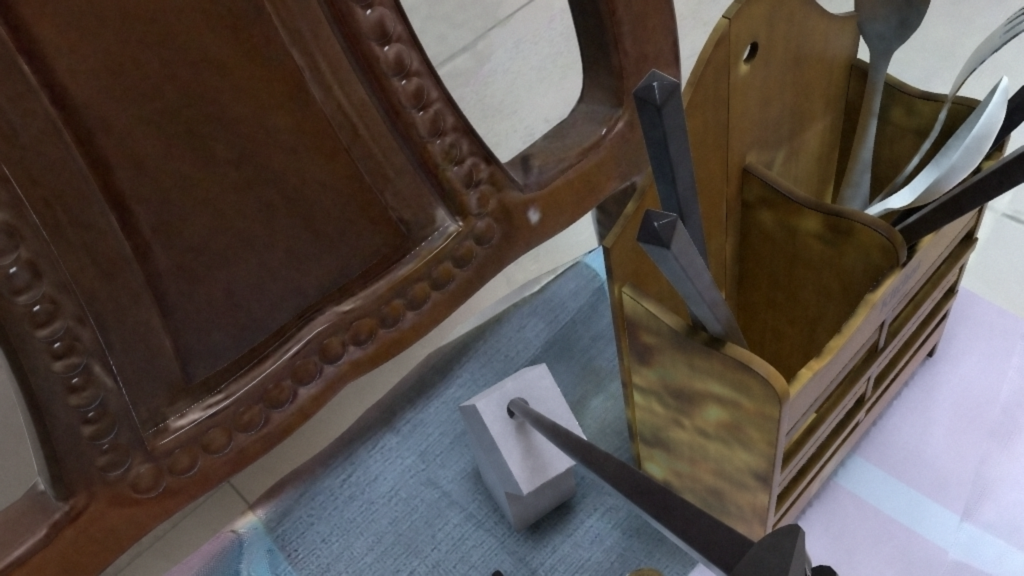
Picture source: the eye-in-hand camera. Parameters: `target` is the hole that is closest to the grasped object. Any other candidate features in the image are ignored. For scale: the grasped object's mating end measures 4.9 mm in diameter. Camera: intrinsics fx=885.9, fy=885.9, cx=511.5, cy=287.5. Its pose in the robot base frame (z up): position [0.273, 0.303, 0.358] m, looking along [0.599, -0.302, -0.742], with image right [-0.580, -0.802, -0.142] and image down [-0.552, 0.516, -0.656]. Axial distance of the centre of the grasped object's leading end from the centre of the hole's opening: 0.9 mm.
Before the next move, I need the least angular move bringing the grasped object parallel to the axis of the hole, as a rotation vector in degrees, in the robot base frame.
[7, 4, 6]
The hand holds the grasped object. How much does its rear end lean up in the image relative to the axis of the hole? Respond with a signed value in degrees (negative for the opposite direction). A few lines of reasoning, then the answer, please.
Leading end at (514, 404)
50 mm back along its center line: (541, 423)
If it were straight, that would be at (554, 399)
The difference has a component of 22.1 px down in the image
At about 3.13 px/mm, that's 22.1 / 3.13 = 7.1 mm
Its rear end leans asin(7.1 / 50) = 8° that way, so its leading end points up in the image
Answer: -8
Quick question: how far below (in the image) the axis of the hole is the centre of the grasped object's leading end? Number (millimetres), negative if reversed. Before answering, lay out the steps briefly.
Leading end at (514, 404), hole at (518, 409)
Gap along the axis ≈ 0.9 mm
Pushed straight in, it lands at (513, 404)
Its miss has a component of 5.3 px up in the image
Scale that way ≈ 2.67 px/mm
Offset = 5.3 / 2.67 = 2.0 mm
Answer: -2.0
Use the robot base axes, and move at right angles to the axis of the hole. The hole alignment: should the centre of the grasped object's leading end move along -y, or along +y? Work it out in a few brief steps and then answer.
Move down in the image ≈ 2.0 mm, along [-0.68, 0.47, -0.56]
Move farther from the camera ≈ 1.8 mm, along [-0.36, -0.88, -0.30]
y: 2.0 × 0.47 + 1.8 × -0.88 = -0.6 mm
Answer: -y
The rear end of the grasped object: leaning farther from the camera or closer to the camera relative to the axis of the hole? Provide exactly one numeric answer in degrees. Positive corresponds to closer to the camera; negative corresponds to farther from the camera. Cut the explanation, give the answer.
6
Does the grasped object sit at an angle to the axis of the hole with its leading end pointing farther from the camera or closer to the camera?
farther
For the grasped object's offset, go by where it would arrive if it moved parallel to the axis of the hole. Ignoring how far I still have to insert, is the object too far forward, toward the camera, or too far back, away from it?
It's too far forward.
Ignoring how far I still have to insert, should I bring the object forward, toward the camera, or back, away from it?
I should bring it back.
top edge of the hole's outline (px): (517, 396)
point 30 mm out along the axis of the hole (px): (541, 407)
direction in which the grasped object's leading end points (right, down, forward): [-0.17, 0.01, 0.98]
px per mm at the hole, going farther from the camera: 2.5
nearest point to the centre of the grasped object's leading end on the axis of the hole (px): (519, 409)
